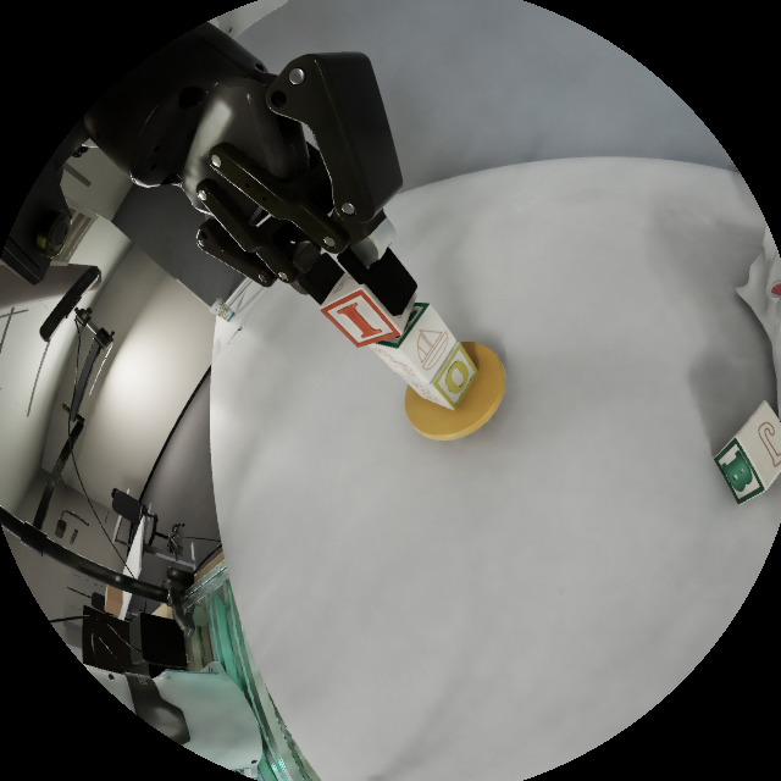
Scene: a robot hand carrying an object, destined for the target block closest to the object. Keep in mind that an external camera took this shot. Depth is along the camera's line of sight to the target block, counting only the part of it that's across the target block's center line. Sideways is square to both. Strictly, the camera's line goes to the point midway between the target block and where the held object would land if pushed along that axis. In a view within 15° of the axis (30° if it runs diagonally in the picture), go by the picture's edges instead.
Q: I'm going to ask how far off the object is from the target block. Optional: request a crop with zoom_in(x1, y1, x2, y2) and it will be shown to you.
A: zoom_in(330, 260, 480, 410)
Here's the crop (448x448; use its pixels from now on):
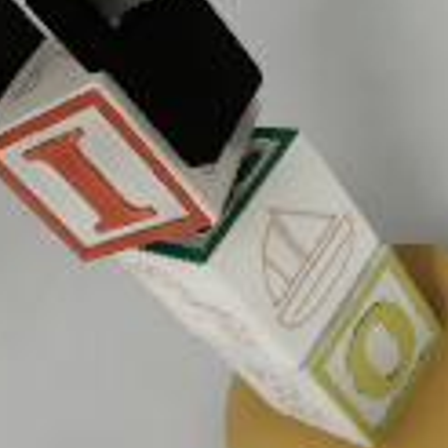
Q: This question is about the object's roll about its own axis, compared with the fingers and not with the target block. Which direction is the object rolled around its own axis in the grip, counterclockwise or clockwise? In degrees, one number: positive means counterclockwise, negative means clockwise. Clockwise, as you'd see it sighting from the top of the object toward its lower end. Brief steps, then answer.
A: Across its lower end, its midline runs from (113, 205) to (244, 161)
Square in the fingers, that would run from (118, 196) to (240, 171)
So it's rolled about 9° counterclockwise
Answer: 9
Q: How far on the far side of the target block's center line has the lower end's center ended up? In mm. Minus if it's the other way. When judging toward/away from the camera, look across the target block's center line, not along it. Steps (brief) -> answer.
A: Lower end at (174, 184), target block at (197, 185)
Gap along the axis ≈ 1.3 mm
Pushed straight on, it lands at (179, 189)
Its miss has a component of 9.4 px to the far side
Scale that way ≈ 2.91 px/mm
Offset = 9.4 / 2.91 = 3.2 mm
Answer: 3.2
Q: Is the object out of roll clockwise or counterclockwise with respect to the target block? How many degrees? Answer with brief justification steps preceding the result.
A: Across its lower end, its midline runs from (113, 205) to (244, 161)
Matched to the target block, that would run from (129, 180) to (228, 188)
So it's rolled about 24° counterclockwise
Answer: 24° counterclockwise
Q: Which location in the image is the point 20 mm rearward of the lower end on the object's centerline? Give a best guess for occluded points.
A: (103, 102)
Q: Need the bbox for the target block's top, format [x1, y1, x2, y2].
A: [98, 120, 305, 268]
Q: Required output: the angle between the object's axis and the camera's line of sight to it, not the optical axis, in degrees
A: 64
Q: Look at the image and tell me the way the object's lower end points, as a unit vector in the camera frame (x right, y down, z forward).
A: [0.58, 0.56, 0.60]
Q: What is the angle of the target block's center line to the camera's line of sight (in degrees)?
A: 59
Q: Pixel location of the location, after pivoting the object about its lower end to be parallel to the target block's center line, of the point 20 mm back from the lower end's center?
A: (103, 105)
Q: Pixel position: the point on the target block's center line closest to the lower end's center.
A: (192, 180)
